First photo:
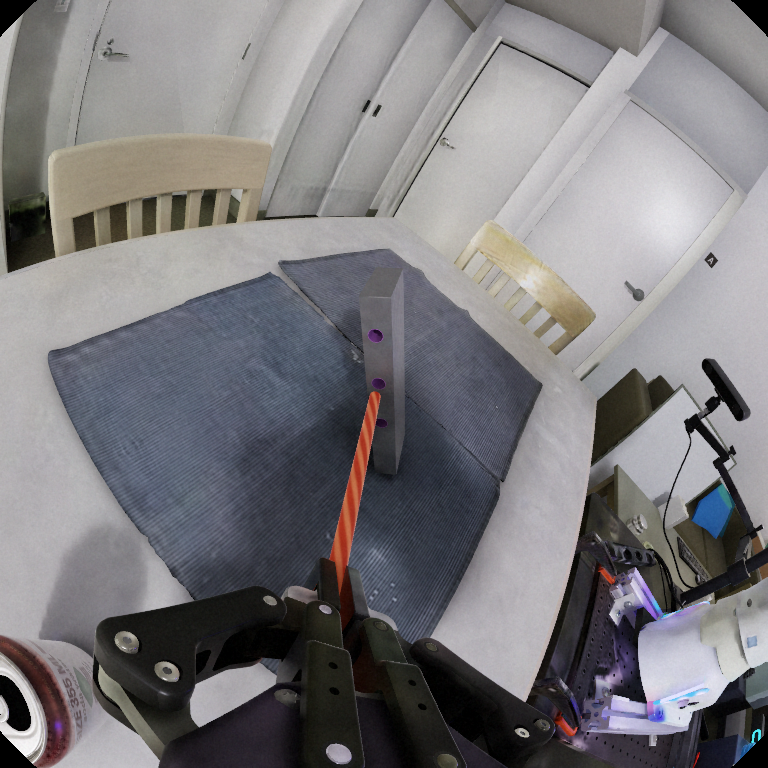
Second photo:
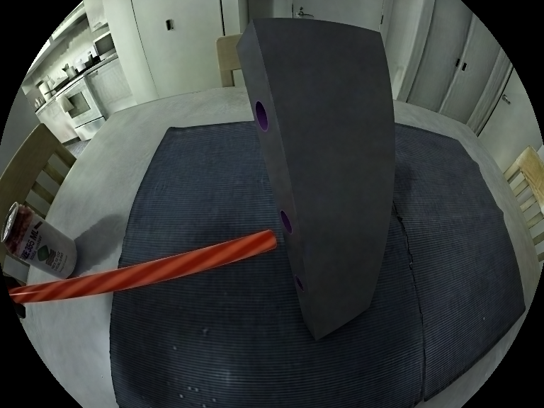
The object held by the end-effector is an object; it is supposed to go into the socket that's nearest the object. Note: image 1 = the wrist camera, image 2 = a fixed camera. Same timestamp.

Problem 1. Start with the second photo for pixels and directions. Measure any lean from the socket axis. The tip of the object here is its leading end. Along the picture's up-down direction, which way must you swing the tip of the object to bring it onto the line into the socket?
Upward
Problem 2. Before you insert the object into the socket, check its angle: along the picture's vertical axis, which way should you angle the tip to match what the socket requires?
Up
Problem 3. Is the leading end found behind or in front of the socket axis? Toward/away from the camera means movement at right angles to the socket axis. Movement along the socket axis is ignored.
behind
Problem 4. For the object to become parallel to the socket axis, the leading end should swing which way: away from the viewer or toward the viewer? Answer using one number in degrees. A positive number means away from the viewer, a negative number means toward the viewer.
-12
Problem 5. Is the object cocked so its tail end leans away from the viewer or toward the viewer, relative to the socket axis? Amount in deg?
toward, 12°
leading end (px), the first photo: [375, 396]
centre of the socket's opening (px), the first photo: [378, 383]
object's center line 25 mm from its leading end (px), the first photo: [371, 413]
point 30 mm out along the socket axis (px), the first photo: [370, 409]
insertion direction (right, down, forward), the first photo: [0.19, -0.62, 0.76]
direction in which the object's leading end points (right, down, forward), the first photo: [0.09, -0.46, 0.88]
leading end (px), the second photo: [272, 238]
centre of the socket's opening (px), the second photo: [286, 222]
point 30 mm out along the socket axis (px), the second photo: [219, 249]
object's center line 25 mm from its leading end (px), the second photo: [217, 255]
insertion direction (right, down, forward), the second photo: [0.91, -0.35, 0.22]
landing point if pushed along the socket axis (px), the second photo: [287, 232]
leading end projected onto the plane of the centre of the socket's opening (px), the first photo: [377, 389]
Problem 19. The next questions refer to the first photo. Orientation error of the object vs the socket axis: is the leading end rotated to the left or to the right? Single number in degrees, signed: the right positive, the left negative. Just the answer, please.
-3
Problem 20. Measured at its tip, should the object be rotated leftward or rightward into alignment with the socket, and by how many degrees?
Rightward, 3°
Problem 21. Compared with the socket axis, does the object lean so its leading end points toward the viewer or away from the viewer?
away
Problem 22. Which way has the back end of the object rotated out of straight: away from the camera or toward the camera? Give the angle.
Toward the camera, 13°
